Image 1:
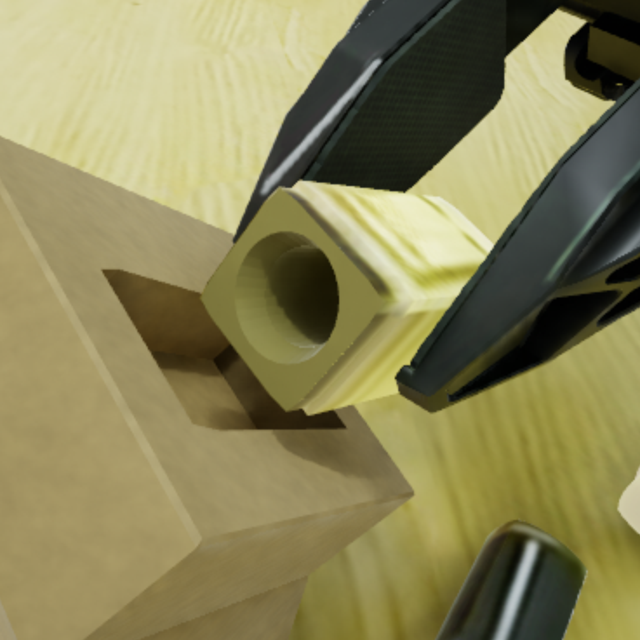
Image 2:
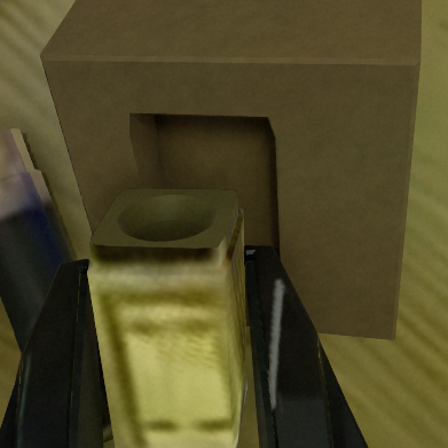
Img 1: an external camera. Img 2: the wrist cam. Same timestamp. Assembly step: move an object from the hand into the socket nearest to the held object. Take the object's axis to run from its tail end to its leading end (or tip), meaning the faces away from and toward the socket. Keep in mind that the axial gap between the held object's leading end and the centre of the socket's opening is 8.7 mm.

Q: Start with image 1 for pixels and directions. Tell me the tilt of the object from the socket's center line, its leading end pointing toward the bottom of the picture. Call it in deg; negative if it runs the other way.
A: +9
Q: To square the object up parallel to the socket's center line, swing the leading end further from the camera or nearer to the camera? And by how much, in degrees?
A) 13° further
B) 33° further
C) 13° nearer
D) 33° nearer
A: C
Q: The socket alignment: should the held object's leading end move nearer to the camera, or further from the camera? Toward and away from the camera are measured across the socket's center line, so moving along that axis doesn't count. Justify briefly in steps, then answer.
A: Image 1: leading end at x=330, y=344, socket at x=238, y=357
Image 2: leading end at x=188, y=287, socket at x=211, y=212
Let g be the gap along the axis, d the offset away from image 1's camera, and s the offset downward in image 1
s ≈ 7.1 mm
In image 1 it looks 11.1 mm out along the axis: 0.94 g + 0.35 d - 0.01 s = 11.1
In image 2 it looks -0.2 mm across the axis (right is positive): 0.63 d - 0.78 s = -0.2
Solving: g = 8.7 mm, d = 8.5 mm
Answer: nearer
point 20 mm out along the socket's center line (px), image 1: x=346, y=260
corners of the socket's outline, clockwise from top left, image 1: x=97, y=263, x=265, y=309, x=347, y=429, x=196, y=430
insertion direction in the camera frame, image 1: [-0.71, 0.64, 0.28]
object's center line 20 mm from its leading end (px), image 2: x=166, y=357
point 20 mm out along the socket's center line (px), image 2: x=186, y=297
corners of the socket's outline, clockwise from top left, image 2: x=124, y=112, x=273, y=117, x=284, y=297, x=163, y=286
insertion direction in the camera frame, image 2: [0.22, -0.68, 0.70]
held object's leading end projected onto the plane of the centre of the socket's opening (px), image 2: x=198, y=252
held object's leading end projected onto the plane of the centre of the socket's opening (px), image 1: x=286, y=381
